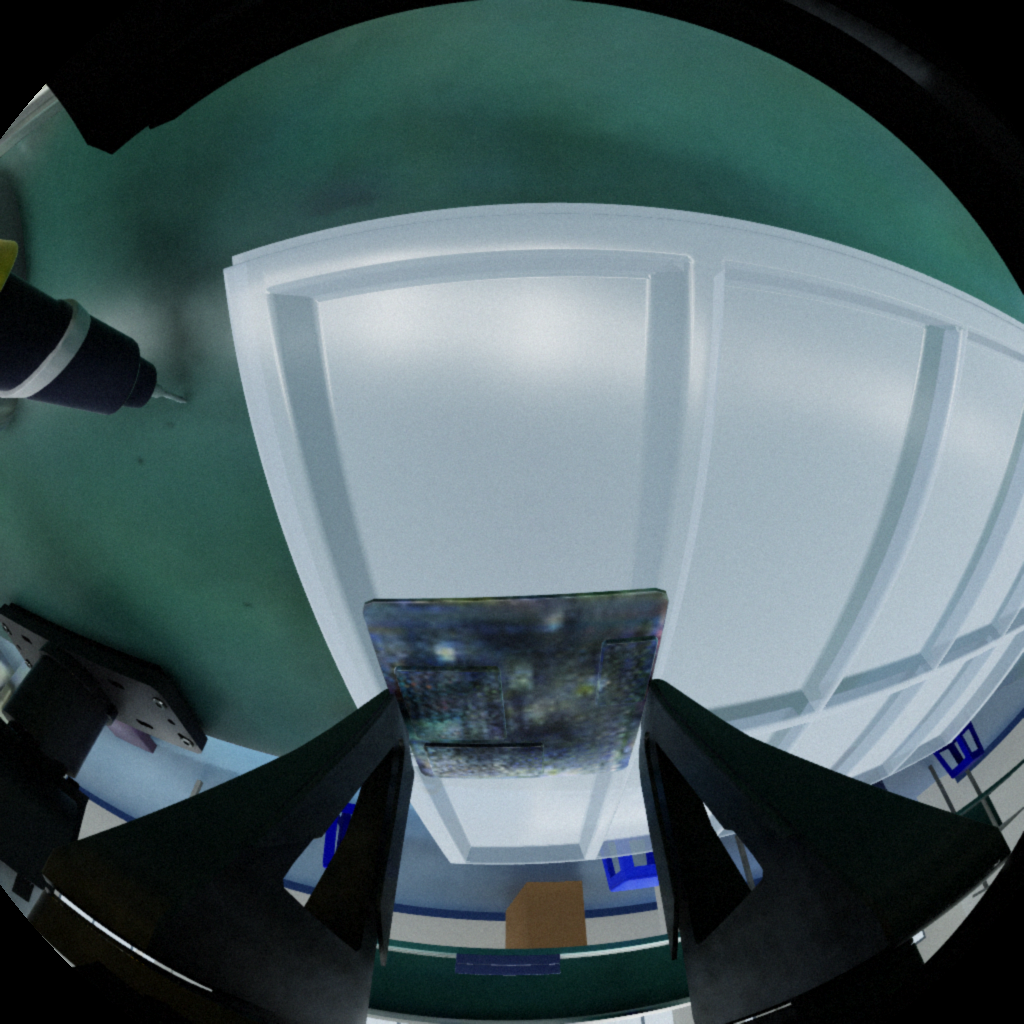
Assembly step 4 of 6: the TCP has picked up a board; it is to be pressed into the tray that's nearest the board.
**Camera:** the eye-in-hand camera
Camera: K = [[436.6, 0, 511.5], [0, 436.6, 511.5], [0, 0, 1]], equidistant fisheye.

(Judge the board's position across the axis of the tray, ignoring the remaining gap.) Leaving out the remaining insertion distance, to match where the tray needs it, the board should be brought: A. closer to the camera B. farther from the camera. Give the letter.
A
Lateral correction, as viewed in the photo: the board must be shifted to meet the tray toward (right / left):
Left
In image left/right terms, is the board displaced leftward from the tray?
No
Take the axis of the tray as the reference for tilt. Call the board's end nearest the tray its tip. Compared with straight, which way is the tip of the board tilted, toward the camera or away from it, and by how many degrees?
Away from the camera, 3°
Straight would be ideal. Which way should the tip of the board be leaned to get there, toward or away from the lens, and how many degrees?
Toward the lens, 3°
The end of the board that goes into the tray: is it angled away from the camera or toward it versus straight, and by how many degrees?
Away from the camera, 3°
